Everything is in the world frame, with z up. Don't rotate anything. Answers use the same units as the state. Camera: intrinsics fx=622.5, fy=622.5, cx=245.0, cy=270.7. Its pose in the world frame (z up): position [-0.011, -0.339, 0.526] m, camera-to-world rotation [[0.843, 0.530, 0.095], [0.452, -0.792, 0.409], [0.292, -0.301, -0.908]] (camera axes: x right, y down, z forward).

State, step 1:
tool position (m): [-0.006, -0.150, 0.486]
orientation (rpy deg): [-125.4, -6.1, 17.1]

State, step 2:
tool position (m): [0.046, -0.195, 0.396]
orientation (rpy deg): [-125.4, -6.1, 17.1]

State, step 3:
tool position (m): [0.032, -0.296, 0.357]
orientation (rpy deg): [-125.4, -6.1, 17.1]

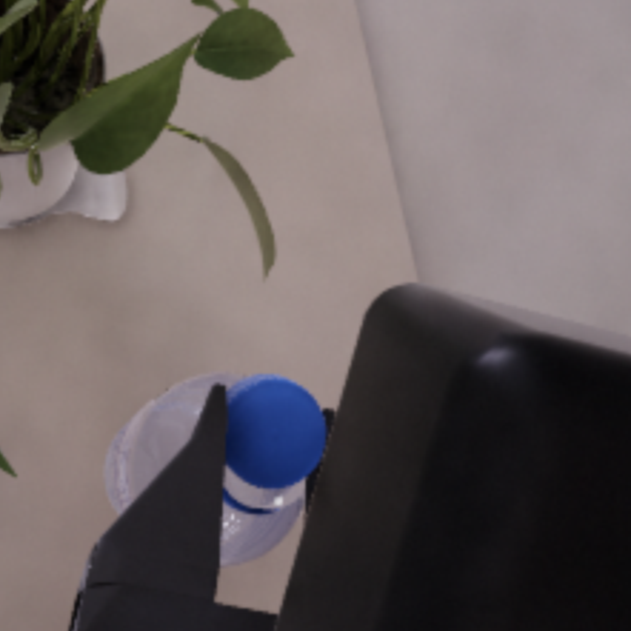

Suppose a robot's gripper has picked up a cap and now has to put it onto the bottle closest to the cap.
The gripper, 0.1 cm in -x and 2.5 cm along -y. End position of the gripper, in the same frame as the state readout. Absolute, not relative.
[0.031, -0.321, 0.357]
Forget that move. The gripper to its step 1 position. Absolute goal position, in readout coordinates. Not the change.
[-0.006, -0.150, 0.486]
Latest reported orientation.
[-125.4, -6.1, 17.1]
